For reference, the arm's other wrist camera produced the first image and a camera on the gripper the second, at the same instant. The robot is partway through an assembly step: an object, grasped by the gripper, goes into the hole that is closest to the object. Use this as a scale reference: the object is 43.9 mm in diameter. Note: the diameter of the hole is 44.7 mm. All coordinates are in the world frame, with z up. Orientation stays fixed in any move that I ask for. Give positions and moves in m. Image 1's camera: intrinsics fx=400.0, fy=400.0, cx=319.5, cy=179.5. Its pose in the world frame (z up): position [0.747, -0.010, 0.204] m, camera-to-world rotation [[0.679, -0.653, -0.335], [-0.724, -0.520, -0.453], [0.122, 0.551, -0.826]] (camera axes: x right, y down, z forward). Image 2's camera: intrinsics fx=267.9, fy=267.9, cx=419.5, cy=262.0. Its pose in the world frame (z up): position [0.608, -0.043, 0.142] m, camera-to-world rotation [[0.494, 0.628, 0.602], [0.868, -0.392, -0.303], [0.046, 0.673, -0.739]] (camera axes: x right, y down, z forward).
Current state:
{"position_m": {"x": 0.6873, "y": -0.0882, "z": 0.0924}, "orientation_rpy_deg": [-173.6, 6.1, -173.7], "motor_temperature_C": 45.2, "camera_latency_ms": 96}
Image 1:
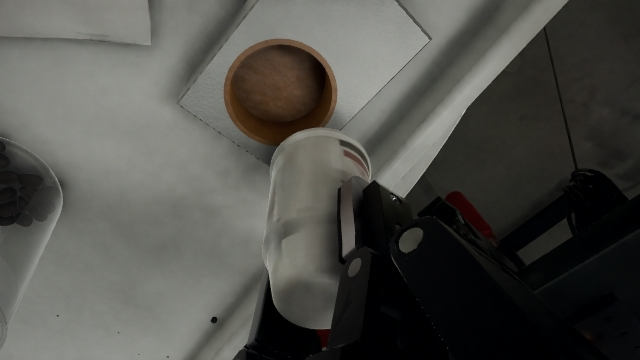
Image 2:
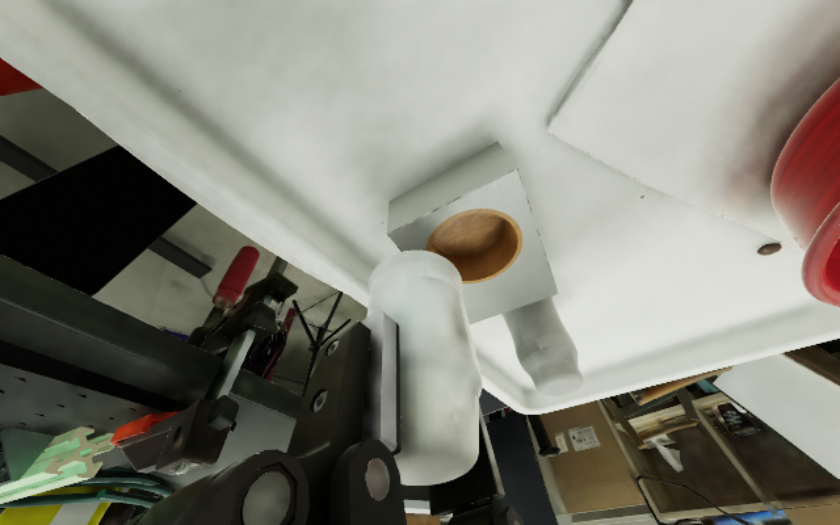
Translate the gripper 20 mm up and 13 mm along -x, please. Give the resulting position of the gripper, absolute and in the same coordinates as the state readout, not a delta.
{"x": 0.6743, "y": -0.0882, "z": 0.1124}
